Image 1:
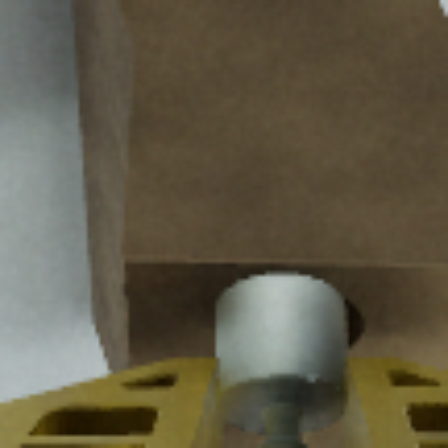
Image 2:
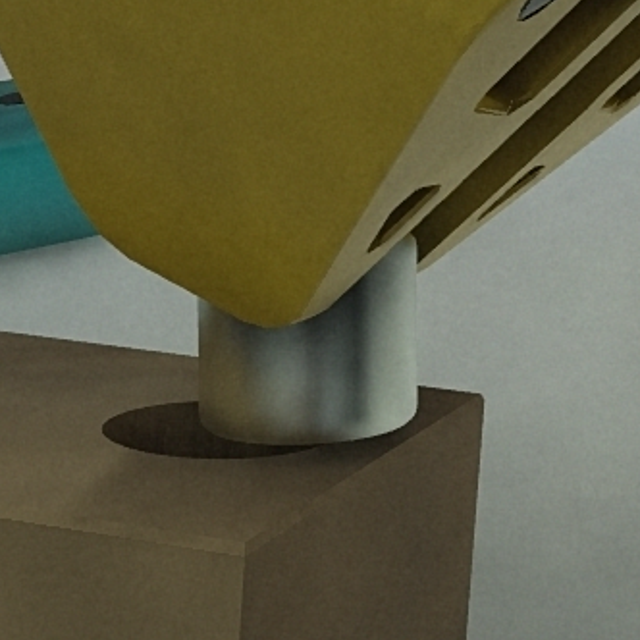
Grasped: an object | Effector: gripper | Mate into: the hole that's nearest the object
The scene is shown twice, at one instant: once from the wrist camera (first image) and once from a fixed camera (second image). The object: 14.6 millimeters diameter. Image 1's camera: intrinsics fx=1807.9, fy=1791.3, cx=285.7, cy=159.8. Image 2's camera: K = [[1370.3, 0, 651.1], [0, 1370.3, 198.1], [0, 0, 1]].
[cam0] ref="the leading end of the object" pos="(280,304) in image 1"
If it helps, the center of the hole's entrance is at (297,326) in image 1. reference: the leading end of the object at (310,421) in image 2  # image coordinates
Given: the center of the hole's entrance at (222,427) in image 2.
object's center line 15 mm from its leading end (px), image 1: (282,424)
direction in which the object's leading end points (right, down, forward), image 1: [-0.02, -0.82, 0.57]
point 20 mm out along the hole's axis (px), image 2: (240,136)
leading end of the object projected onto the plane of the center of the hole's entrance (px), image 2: (309,431)
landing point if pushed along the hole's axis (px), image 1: (280,299)
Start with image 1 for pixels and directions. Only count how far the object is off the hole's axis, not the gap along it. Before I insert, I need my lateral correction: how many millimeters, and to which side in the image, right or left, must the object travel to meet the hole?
1.9 mm, right
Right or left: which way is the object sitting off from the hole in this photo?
left
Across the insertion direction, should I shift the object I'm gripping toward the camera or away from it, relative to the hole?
I should shift it away from the camera.
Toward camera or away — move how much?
5.5 mm away from the camera.
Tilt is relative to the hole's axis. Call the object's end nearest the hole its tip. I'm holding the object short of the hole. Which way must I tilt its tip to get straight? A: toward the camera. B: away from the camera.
B
